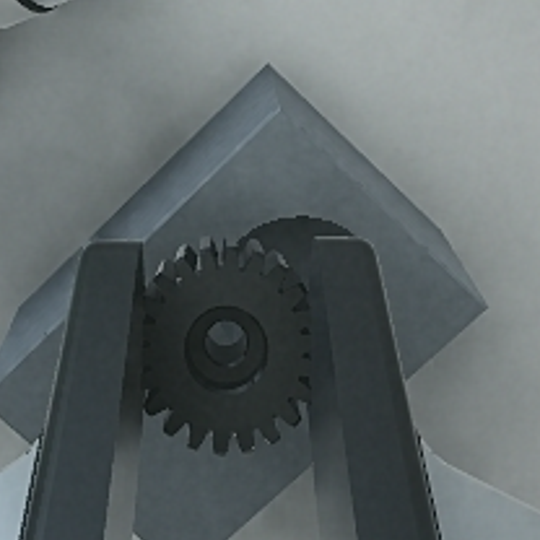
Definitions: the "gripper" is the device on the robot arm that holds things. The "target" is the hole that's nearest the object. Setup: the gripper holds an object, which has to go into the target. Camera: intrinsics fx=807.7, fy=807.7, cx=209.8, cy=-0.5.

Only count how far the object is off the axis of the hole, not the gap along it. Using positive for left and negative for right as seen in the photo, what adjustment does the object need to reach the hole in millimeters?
-9.9 mm
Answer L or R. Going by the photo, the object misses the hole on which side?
L
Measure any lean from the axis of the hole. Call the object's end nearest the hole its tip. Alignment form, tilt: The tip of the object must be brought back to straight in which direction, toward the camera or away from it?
The tip must be brought back 19° toward the camera.
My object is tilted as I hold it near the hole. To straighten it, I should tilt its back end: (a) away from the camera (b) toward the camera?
a
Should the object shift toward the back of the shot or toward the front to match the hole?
Toward the back
